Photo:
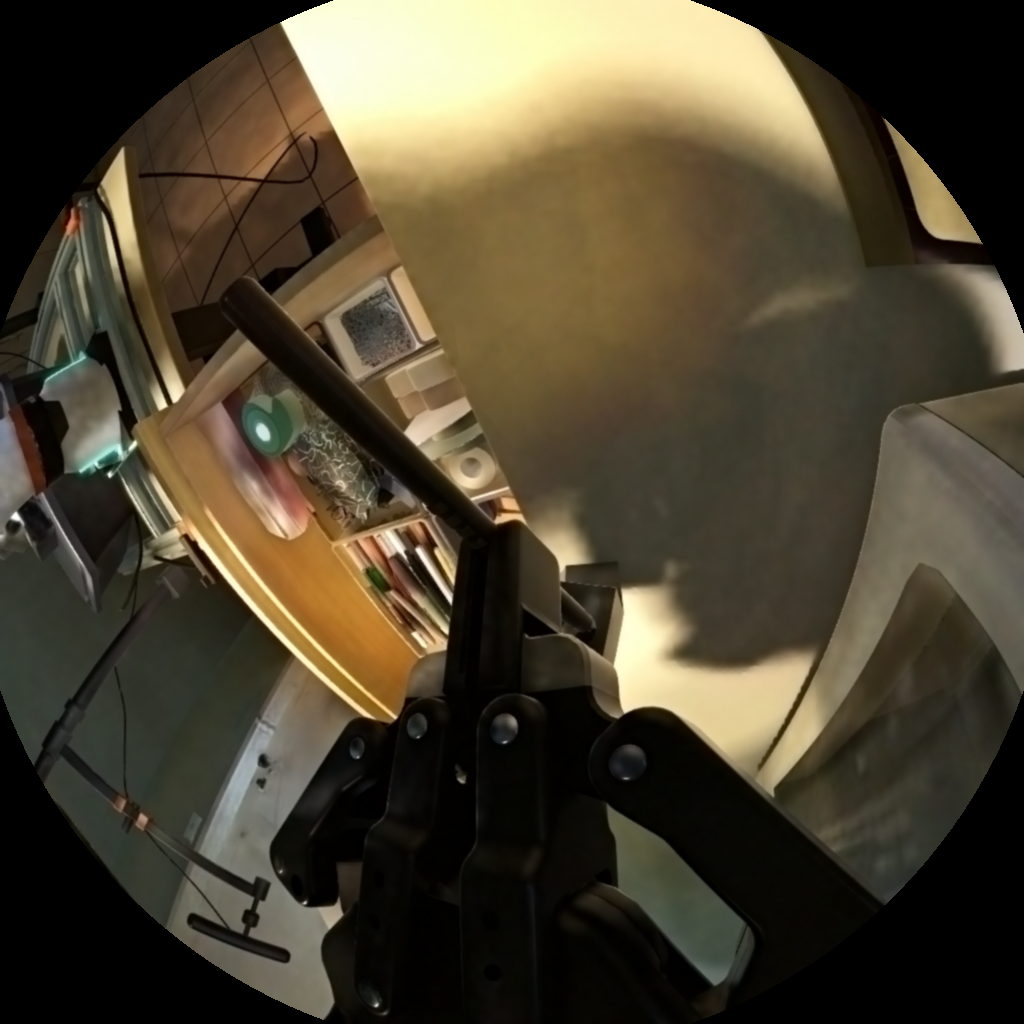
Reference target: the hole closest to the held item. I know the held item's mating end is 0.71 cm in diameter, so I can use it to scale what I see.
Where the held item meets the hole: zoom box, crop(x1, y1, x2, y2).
crop(540, 570, 650, 680)
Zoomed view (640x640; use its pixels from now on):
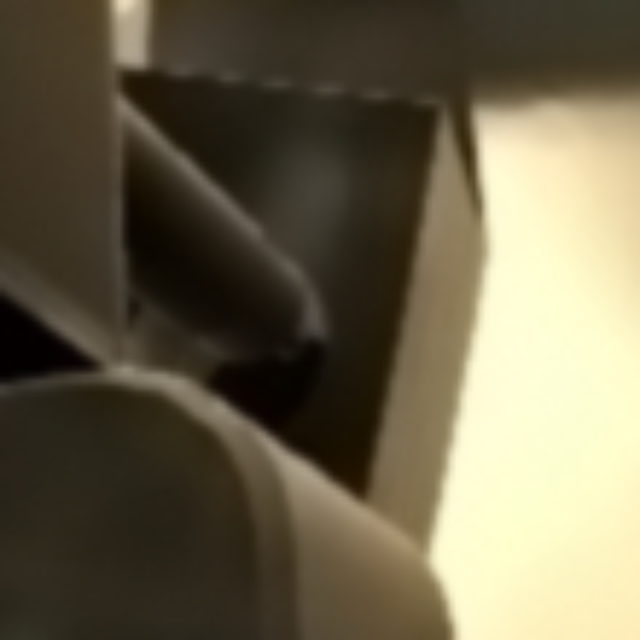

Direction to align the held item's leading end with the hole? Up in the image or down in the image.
Up

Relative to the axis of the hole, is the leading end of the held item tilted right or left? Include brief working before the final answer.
Leading end at (295, 347)
20 mm back along its center line: (149, 218)
If it were straight, that would be at (232, 257)
The difference has a component of 83.0 px left
At about 19.7 px/mm, that's 83.0 / 19.7 = 4.2 mm
Its tail end leans asin(4.2 / 20) = 12° that way, so its leading end points right
Answer: Right

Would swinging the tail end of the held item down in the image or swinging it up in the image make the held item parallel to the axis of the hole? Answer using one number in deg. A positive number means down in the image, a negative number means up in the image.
8

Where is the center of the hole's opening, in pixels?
(225, 349)

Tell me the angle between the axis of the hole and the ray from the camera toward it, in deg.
17°

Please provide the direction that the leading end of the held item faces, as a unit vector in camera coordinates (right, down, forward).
[0.53, 0.57, 0.63]

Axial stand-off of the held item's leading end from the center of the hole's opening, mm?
2.8 mm

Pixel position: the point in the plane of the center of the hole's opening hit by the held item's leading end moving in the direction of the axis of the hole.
(302, 357)
